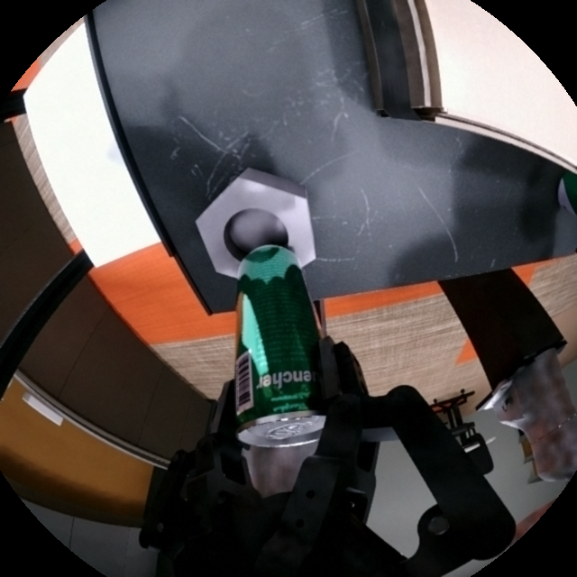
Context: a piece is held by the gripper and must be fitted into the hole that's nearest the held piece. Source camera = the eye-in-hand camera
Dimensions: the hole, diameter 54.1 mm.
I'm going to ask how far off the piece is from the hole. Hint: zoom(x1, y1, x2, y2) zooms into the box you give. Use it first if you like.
zoom(130, 217, 490, 577)
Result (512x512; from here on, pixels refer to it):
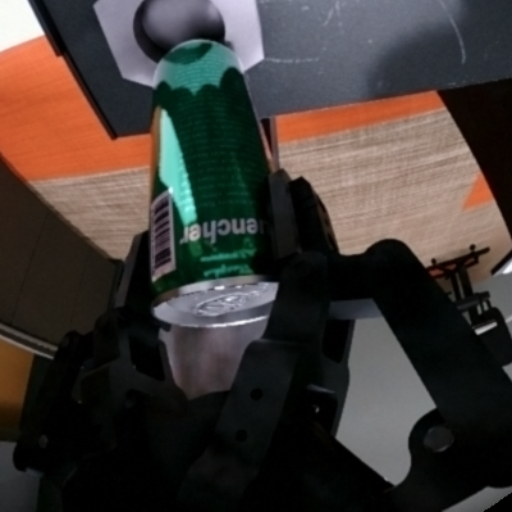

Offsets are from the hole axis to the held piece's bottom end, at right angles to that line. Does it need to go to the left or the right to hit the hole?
left

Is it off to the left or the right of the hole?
right

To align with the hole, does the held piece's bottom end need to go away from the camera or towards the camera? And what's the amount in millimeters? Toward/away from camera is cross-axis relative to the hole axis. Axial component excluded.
towards, 19.2 mm

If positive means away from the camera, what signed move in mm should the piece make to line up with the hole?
-19.2 mm

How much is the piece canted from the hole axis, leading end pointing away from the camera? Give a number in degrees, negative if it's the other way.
3

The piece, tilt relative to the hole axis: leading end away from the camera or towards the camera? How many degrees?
away, 3°
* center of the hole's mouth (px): [178, 31]
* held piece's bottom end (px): [199, 73]
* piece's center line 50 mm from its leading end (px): [206, 134]
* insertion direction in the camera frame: [0.05, -0.64, 0.76]
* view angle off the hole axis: 30°
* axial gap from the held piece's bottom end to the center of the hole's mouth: 8.8 mm
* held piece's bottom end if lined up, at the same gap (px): [175, 38]
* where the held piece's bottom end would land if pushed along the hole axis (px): [200, 65]
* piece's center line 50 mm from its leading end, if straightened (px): [187, 135]
